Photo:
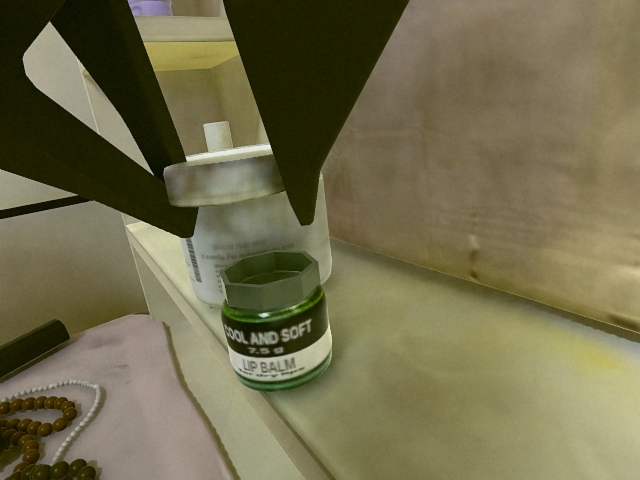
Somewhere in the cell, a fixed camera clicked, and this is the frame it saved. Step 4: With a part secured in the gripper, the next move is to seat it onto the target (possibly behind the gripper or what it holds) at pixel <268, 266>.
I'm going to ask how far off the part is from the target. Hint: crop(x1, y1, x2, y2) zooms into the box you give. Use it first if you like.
crop(150, 100, 380, 330)
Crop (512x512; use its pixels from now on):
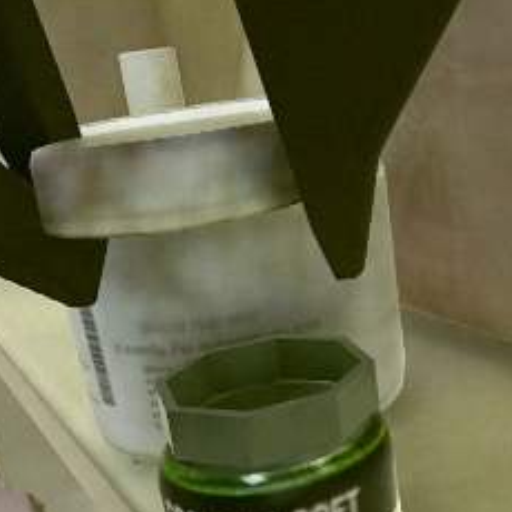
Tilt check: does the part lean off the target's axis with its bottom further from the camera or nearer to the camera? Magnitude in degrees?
1.5° nearer
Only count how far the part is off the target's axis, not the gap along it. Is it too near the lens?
No
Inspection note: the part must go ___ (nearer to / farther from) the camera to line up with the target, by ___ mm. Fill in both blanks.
Nearer to, 1.6 mm
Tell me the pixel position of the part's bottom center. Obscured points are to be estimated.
[189, 207]
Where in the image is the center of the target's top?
[262, 371]
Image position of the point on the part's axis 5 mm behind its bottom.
[181, 164]
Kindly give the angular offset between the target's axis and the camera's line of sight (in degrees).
69.9
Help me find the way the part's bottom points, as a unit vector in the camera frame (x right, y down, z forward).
[0.12, 0.95, 0.28]
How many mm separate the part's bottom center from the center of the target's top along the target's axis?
21.1 mm
